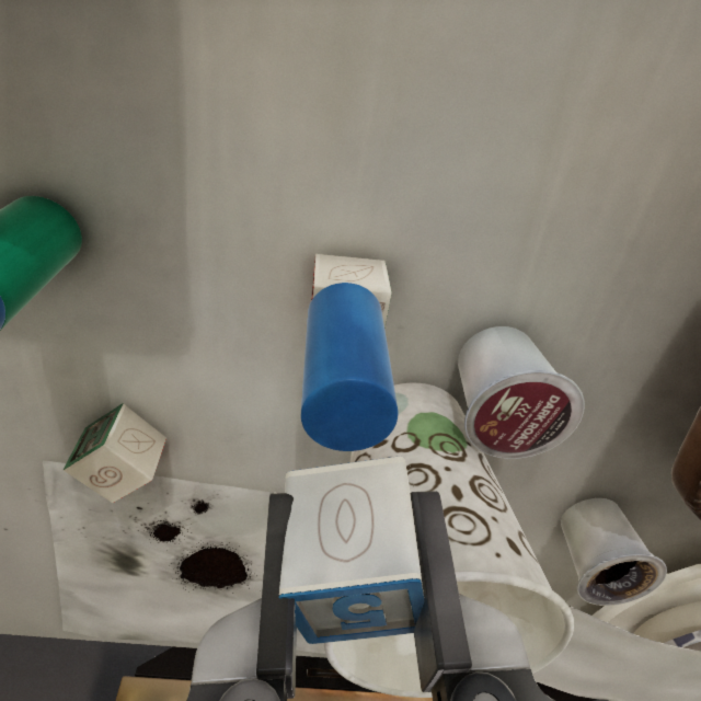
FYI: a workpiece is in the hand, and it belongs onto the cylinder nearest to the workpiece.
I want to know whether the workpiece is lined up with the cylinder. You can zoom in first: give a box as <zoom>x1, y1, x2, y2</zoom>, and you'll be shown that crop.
<zoom>220, 310, 600, 690</zoom>
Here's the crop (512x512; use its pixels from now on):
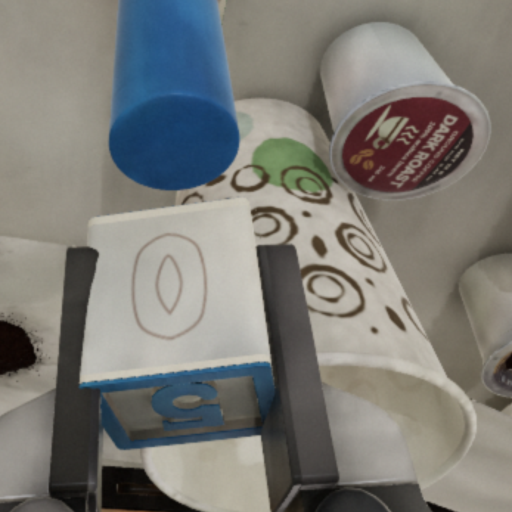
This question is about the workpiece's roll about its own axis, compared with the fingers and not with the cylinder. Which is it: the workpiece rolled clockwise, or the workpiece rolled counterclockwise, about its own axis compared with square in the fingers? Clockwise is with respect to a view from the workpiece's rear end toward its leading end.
Counterclockwise
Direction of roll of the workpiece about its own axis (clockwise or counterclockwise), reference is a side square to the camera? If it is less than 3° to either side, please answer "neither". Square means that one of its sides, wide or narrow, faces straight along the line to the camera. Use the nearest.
Counterclockwise
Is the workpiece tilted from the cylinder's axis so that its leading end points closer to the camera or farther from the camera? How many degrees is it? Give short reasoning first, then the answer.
Leading end at (179, 249)
20 mm back along its center line: (185, 354)
If it were straight, that would be at (184, 345)
The difference has a component of 10.2 px farther from the camera
At about 3.38 px/mm, that's 10.2 / 3.38 = 3.0 mm
Its rear end leans asin(3.0 / 20) = 9° that way, so its leading end points closer to the camera
So: 9° closer
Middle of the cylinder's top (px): (174, 145)
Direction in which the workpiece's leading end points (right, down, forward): [-0.04, -0.69, 0.72]
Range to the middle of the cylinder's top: 15.5 cm
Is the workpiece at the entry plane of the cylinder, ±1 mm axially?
No
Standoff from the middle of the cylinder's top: 26.4 mm
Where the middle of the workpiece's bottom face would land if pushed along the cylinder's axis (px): (174, 155)
